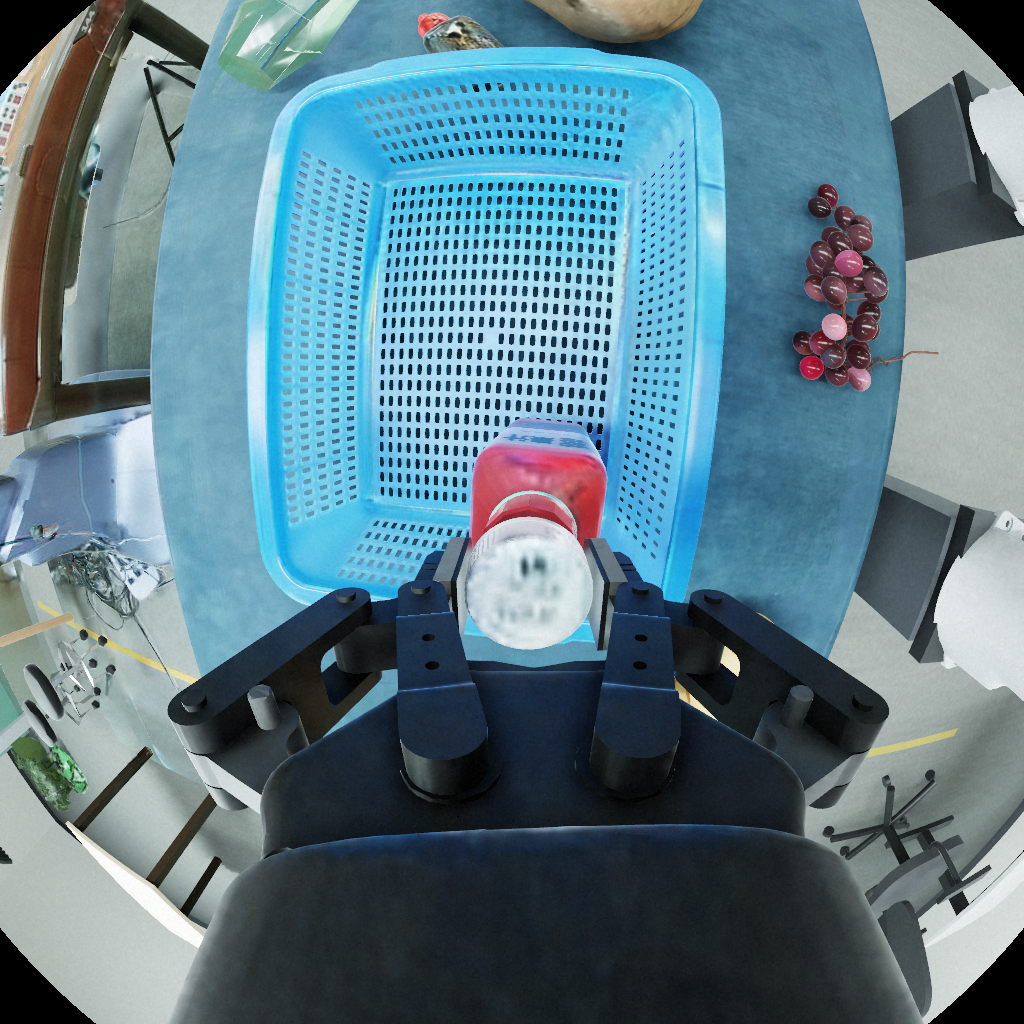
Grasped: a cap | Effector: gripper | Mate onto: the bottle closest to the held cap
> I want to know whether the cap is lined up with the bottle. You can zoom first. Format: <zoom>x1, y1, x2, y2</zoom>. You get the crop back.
<zoom>450, 440, 650, 640</zoom>
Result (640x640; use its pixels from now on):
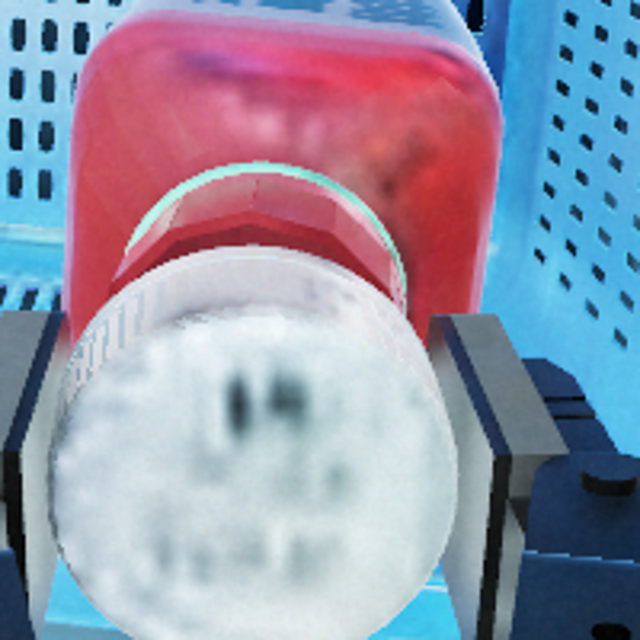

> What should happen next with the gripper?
Swing the cap's tail end 6 degrees left, pivoting on its leading end. Shift the cap 4.1 mm closer to the camera. Then guide it straight on.

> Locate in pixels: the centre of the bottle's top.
[249, 363]

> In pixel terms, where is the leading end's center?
[248, 429]

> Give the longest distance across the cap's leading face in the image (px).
383

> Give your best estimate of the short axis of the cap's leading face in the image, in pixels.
346

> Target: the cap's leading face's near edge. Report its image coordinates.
[283, 248]

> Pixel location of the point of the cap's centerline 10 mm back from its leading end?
[251, 472]

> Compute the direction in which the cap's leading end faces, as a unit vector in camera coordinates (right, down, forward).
[0.01, -0.29, 0.96]

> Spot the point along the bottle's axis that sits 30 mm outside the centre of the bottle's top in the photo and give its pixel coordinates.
[223, 490]

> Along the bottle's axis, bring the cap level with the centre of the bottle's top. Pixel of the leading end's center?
[254, 399]

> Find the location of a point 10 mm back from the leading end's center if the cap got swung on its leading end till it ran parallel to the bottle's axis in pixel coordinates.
[240, 472]
